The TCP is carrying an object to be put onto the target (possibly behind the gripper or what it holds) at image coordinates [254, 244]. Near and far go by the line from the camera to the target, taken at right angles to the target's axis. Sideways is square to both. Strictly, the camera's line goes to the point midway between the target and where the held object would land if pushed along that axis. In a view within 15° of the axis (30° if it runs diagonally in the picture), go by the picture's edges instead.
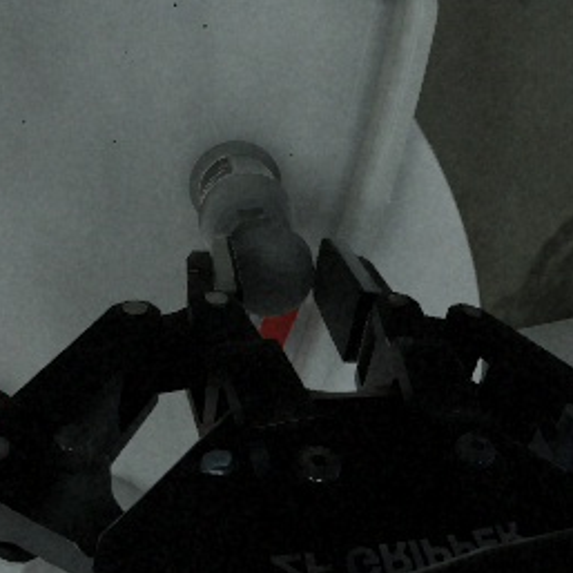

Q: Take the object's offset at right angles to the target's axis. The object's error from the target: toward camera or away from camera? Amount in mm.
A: Toward camera, 1.7 mm.
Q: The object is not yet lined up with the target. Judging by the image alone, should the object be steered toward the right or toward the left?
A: Toward the left
